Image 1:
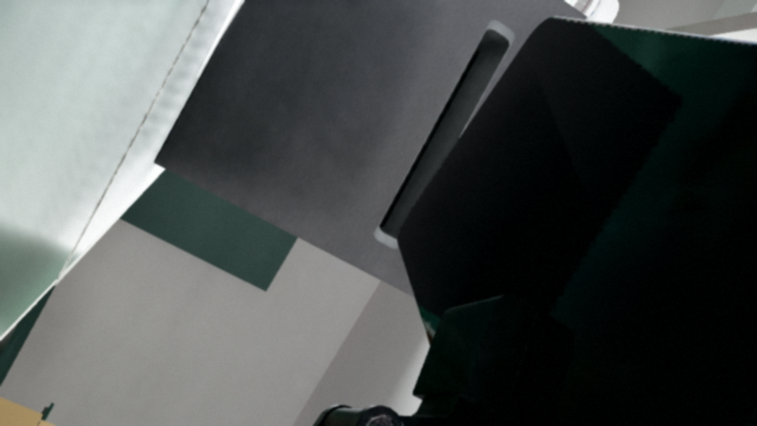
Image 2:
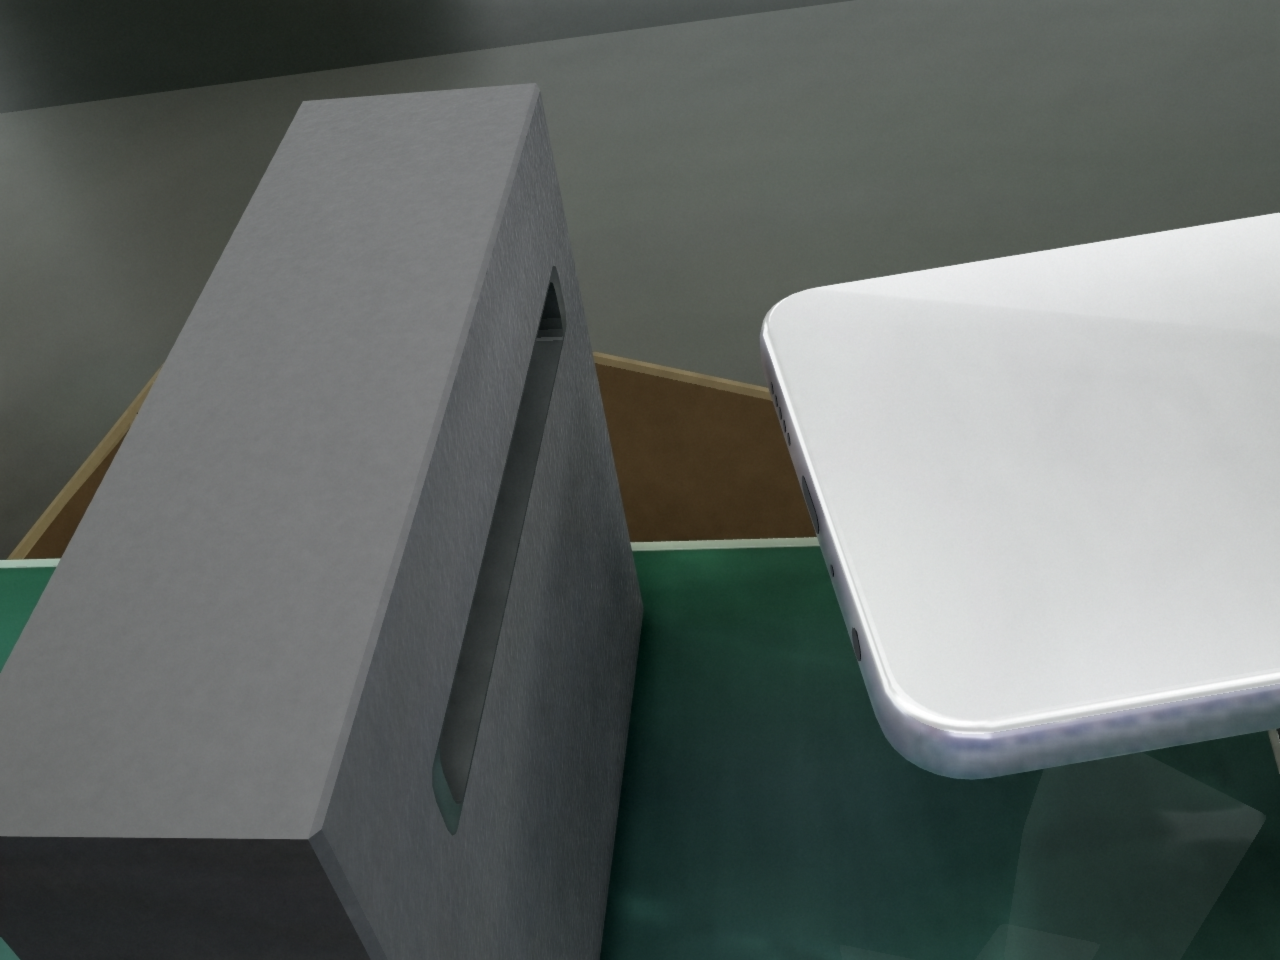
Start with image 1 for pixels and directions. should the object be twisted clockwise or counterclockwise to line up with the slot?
counterclockwise

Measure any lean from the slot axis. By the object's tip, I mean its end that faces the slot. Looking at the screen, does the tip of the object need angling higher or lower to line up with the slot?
Lower

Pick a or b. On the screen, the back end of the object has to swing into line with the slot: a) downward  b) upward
b

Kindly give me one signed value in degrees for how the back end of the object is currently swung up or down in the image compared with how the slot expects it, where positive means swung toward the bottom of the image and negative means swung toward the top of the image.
+11°

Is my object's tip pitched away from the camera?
Yes.

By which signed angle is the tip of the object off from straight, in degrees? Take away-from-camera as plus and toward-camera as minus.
+7°

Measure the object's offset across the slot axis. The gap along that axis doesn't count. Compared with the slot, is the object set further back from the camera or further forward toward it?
Further forward

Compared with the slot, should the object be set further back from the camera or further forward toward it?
Further back

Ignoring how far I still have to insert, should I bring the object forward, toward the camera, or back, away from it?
I should bring it back.
